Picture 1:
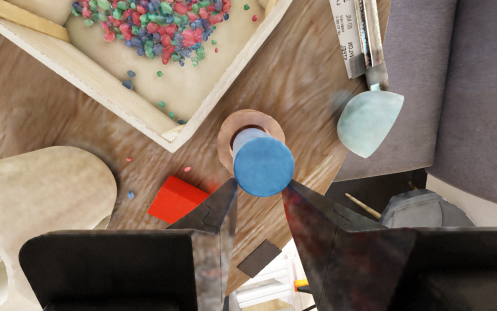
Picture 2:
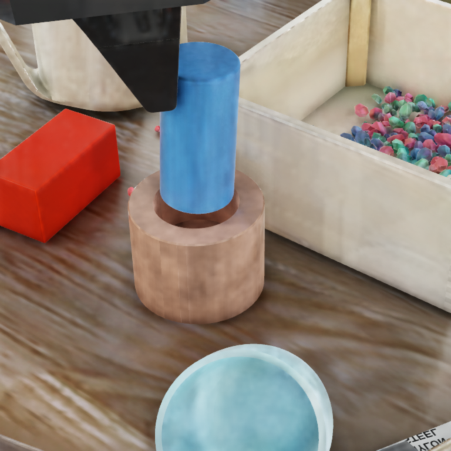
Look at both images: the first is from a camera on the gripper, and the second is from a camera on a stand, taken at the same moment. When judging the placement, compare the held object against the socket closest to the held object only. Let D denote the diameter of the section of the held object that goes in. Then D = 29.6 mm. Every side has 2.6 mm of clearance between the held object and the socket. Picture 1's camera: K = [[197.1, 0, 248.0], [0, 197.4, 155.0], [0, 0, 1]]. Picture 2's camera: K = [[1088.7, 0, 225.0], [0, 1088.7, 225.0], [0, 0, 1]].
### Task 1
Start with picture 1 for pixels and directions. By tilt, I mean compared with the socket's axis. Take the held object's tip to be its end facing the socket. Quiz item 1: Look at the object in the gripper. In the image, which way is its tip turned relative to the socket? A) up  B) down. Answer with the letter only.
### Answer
B

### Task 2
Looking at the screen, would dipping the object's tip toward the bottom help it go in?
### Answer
No

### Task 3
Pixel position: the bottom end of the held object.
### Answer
(252, 147)

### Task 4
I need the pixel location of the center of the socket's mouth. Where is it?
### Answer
(251, 146)

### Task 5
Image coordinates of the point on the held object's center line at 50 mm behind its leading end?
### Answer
(261, 162)

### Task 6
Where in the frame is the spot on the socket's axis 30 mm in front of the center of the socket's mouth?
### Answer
(256, 156)

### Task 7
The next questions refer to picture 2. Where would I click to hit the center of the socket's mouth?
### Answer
(196, 201)

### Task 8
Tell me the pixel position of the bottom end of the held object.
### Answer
(196, 192)

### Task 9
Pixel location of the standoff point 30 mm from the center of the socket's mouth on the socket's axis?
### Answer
(193, 139)

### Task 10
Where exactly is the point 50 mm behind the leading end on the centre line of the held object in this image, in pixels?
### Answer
(200, 83)

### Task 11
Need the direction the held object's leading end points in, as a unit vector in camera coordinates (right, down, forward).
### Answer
[-0.04, 0.79, 0.61]

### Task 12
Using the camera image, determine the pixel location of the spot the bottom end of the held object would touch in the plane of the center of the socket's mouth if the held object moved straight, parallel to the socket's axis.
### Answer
(197, 201)

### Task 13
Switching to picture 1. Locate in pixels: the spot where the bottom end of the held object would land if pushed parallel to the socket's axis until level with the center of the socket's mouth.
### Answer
(251, 146)

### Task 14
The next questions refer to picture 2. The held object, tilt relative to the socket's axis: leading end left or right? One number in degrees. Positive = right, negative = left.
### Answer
-4

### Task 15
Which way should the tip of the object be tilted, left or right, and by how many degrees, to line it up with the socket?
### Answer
Right, 4 degrees
